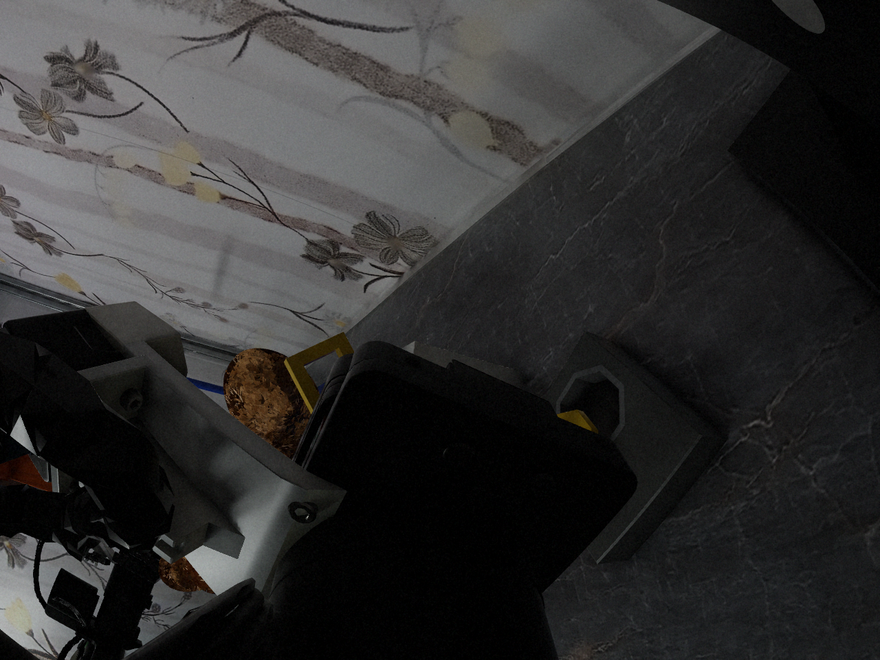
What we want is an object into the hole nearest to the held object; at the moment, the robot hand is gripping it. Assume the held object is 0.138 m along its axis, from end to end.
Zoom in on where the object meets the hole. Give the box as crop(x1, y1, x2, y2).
crop(420, 280, 700, 560)
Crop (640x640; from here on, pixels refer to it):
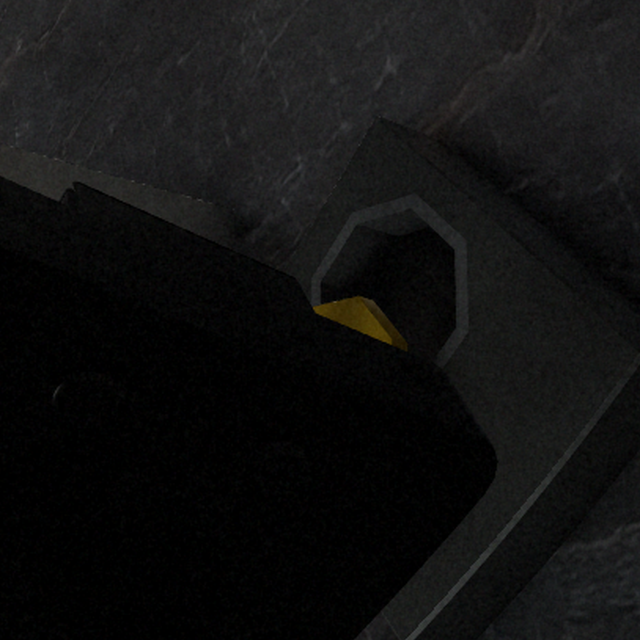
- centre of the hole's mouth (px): (384, 303)
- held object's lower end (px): (340, 391)
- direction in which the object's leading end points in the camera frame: [0.86, 0.35, 0.36]
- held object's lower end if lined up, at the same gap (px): (366, 299)
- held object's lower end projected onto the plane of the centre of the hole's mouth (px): (359, 394)
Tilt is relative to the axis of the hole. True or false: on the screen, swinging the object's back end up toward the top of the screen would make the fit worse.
True
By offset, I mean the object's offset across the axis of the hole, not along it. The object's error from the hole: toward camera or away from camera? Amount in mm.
Away from camera, 1.8 mm.
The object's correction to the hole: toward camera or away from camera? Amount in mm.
Toward camera, 1.8 mm.
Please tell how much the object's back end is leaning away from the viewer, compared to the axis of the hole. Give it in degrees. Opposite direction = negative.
4.3
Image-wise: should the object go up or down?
Up
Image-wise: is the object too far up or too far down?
Too far down
